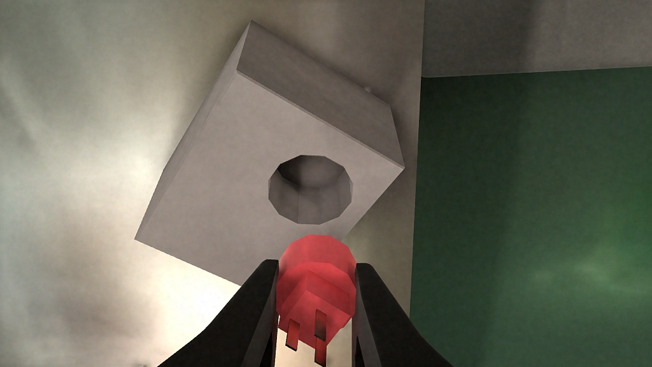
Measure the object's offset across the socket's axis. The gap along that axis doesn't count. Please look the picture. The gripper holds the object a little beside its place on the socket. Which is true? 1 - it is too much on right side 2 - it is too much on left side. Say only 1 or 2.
1

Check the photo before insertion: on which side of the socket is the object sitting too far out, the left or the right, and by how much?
The right, 1.9 mm

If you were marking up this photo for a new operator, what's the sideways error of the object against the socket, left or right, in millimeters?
Right, 1.9 mm

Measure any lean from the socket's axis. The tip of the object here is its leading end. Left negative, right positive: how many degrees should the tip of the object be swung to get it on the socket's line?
-2°

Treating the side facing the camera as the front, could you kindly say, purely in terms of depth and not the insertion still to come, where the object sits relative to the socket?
Behind it

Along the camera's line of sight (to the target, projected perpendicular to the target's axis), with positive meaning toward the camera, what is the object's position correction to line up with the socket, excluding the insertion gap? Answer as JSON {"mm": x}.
{"mm": 4.5}

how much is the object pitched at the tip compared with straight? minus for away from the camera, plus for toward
-15°

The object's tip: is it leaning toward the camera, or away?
away
